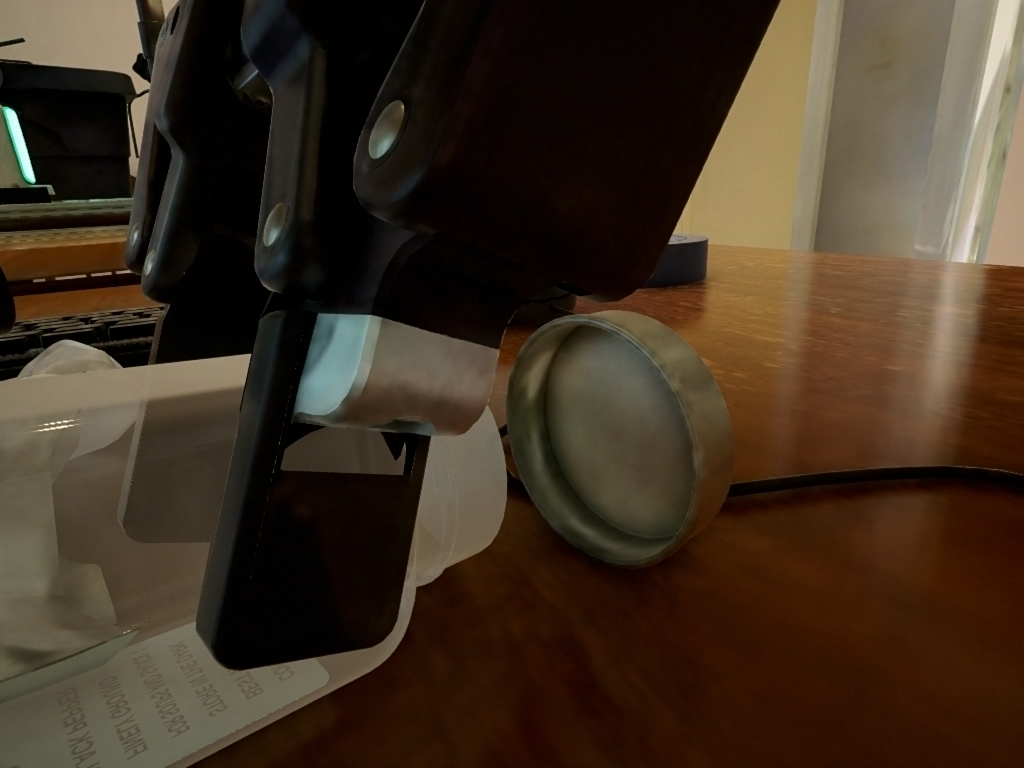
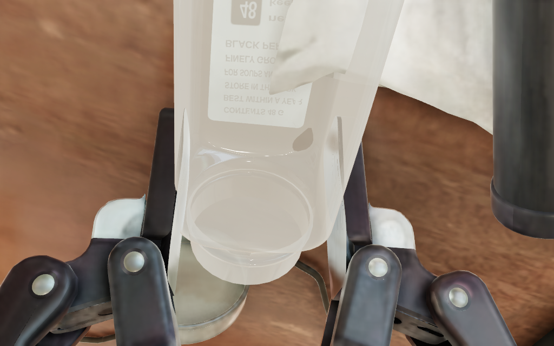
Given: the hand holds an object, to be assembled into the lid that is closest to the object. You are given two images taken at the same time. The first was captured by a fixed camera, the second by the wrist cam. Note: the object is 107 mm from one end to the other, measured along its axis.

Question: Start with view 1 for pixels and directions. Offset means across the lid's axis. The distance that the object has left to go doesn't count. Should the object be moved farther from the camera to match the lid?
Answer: No

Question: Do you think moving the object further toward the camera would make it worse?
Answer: No

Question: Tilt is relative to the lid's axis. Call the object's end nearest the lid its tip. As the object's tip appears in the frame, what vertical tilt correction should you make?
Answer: Tip tilted up

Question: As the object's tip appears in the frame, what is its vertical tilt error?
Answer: Tip tilted down

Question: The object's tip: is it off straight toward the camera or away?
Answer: Away, by 2°.

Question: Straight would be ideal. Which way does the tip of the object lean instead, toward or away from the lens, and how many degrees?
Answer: Away from the lens, 2°

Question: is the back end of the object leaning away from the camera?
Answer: no

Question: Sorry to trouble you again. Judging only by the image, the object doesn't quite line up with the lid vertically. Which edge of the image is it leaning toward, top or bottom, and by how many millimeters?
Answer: Top, 7.1 mm

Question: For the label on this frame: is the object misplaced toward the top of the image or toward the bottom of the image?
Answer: Top
